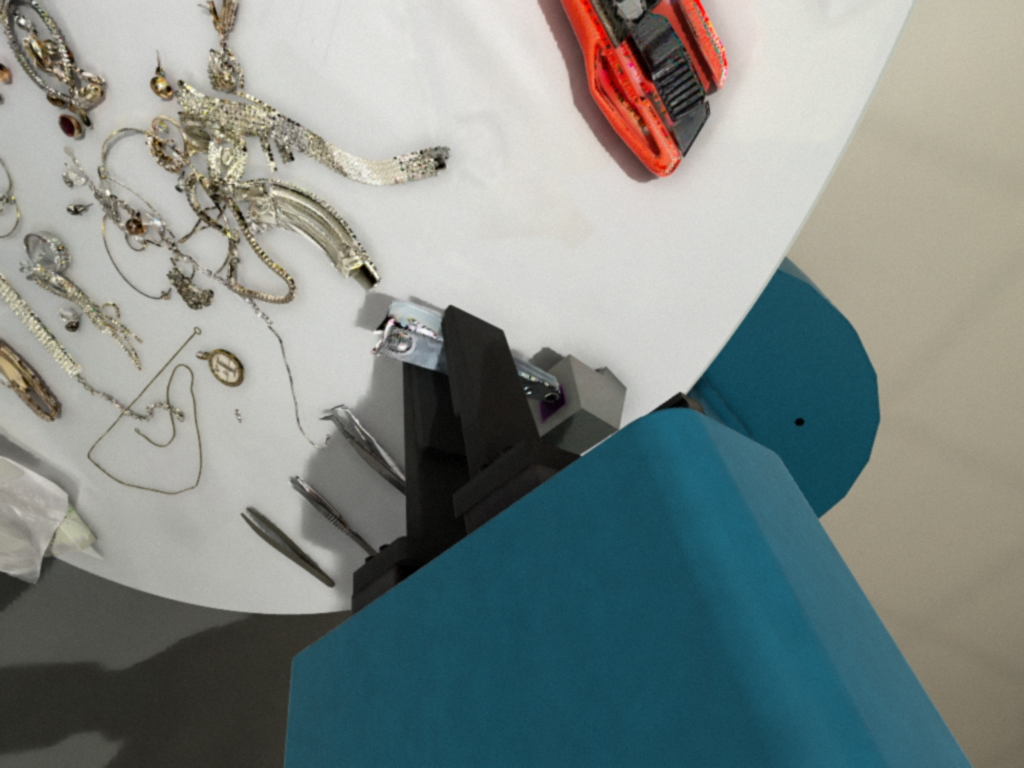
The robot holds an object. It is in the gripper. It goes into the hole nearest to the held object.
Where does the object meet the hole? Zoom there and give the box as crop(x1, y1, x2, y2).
crop(500, 350, 600, 450)
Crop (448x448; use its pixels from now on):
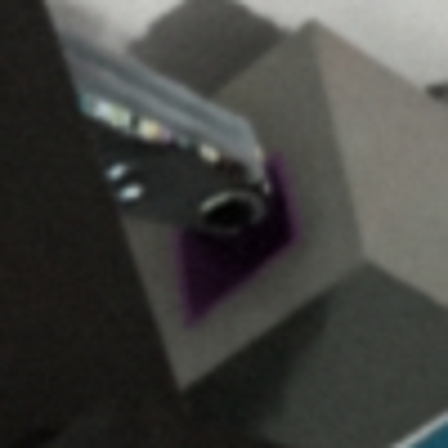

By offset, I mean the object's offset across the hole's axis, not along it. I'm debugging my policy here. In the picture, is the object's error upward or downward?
Upward

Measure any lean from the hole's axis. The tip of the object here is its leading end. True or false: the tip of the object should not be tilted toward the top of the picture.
True

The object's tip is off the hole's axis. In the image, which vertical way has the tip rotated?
Up

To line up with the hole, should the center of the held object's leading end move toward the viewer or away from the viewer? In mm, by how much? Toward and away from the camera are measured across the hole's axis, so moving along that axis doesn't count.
2.3 mm away

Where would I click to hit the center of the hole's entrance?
(234, 239)

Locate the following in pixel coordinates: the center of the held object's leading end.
(253, 194)

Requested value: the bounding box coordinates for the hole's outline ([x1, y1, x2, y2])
[177, 158, 295, 319]

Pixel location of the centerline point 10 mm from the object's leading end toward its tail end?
(171, 159)

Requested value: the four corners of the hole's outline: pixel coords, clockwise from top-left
(177, 233), (277, 158), (295, 244), (191, 319)

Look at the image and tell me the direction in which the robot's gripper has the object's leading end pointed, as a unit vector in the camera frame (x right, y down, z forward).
[0.78, 0.32, 0.54]

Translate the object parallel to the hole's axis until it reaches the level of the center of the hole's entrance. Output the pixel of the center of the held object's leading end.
(271, 205)
